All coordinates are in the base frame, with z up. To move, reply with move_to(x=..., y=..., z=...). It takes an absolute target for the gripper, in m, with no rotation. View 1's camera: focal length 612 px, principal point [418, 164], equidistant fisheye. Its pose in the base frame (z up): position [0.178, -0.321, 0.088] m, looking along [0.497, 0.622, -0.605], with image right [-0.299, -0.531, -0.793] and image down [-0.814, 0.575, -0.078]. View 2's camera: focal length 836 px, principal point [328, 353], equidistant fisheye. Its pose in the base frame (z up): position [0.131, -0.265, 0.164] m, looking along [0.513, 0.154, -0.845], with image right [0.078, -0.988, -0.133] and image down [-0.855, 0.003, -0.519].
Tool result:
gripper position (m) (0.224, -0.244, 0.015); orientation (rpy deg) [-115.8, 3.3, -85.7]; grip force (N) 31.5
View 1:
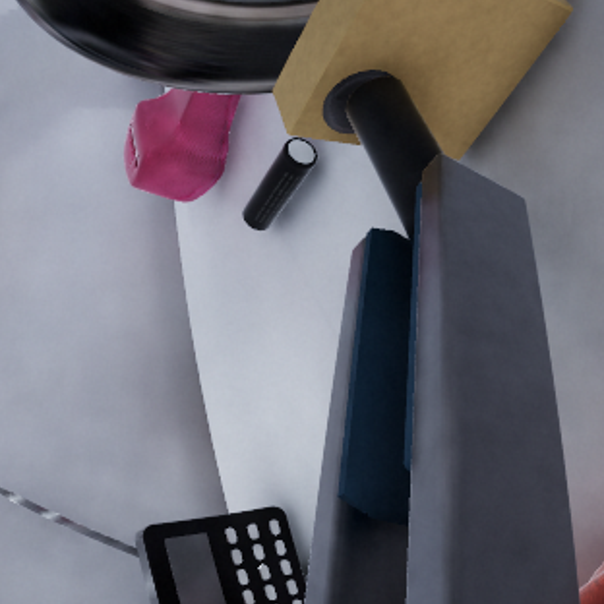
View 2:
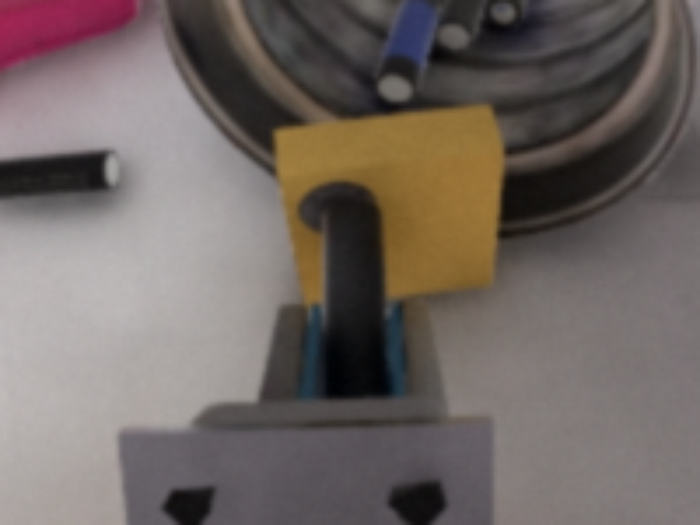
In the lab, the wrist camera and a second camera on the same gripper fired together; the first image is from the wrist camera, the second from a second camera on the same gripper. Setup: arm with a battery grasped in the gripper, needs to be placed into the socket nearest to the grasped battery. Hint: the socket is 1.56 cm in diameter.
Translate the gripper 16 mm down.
move_to(x=0.224, y=-0.244, z=-0.001)

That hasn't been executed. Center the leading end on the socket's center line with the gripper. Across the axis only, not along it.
move_to(x=0.223, y=-0.241, z=0.016)
